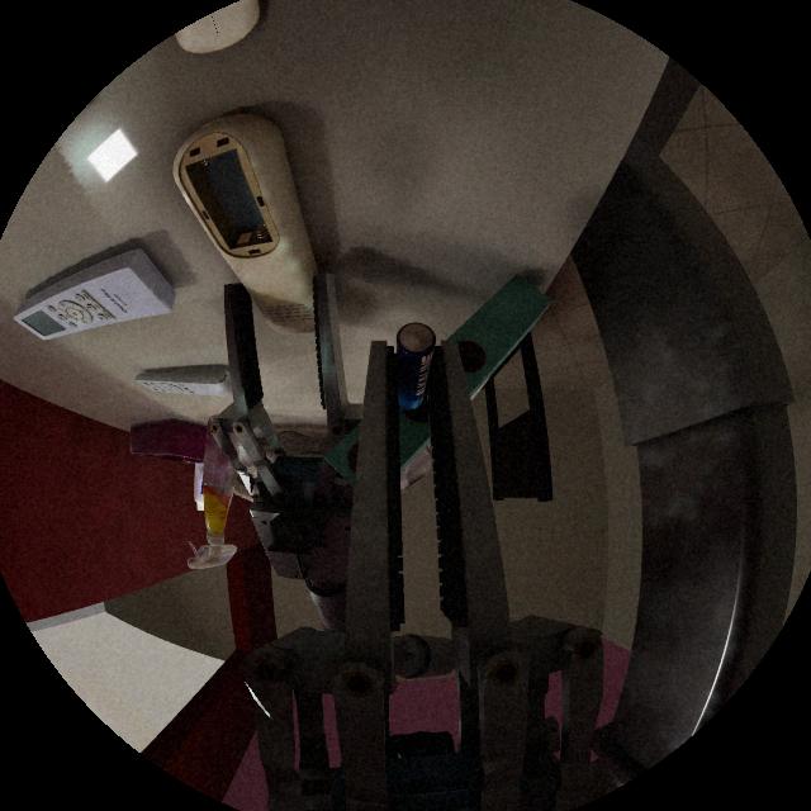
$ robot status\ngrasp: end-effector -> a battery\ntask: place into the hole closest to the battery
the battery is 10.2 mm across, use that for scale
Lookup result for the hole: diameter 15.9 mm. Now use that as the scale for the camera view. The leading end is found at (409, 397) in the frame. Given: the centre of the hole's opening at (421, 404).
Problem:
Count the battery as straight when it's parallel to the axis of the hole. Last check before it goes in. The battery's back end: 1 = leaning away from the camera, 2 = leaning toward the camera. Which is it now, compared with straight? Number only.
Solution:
1
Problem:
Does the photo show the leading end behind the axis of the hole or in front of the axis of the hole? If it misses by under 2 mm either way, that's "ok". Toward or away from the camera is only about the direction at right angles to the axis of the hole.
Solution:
In front
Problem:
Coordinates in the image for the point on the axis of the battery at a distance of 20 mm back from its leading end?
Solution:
(412, 375)
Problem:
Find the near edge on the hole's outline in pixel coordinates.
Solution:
(418, 421)
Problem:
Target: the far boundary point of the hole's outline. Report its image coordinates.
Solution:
(424, 387)
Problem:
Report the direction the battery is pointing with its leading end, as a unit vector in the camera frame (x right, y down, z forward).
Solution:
[-0.03, 0.33, 0.94]
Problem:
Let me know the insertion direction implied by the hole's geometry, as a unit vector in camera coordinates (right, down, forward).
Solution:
[-0.03, 0.28, 0.96]
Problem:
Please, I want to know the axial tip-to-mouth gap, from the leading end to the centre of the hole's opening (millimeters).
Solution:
15.8
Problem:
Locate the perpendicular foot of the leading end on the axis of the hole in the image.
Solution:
(424, 392)
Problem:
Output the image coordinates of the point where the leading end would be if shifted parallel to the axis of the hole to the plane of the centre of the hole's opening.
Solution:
(408, 408)
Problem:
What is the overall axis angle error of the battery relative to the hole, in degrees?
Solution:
2.7
